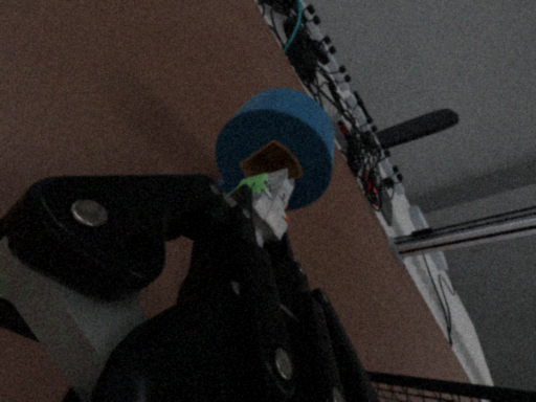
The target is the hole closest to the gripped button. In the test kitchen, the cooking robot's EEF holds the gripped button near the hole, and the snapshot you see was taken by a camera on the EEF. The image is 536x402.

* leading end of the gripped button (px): (272, 178)
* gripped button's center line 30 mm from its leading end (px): (257, 206)
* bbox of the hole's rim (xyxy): [241, 142, 300, 191]
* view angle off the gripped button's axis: 46.3°
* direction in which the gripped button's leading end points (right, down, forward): [0.36, -0.70, 0.61]
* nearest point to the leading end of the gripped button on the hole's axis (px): (267, 176)
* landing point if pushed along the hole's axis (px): (275, 171)

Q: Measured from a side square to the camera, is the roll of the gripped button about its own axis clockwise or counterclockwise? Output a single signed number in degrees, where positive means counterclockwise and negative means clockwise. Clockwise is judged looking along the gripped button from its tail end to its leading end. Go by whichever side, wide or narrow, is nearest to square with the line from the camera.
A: -36.0

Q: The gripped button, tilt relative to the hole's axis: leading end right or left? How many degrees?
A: right, 5.2°

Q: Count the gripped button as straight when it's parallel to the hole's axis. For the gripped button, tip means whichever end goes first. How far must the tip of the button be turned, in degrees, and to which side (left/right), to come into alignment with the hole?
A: 5.2 degrees, left

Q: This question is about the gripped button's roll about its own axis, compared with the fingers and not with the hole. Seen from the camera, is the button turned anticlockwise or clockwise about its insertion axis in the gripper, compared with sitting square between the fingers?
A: Clockwise

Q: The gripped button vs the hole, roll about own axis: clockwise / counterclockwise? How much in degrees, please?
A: clockwise, 8.8°

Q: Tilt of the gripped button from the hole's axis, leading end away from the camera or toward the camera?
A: toward

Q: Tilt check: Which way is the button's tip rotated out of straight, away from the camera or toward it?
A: The tip is rotated 6.1° toward the camera.
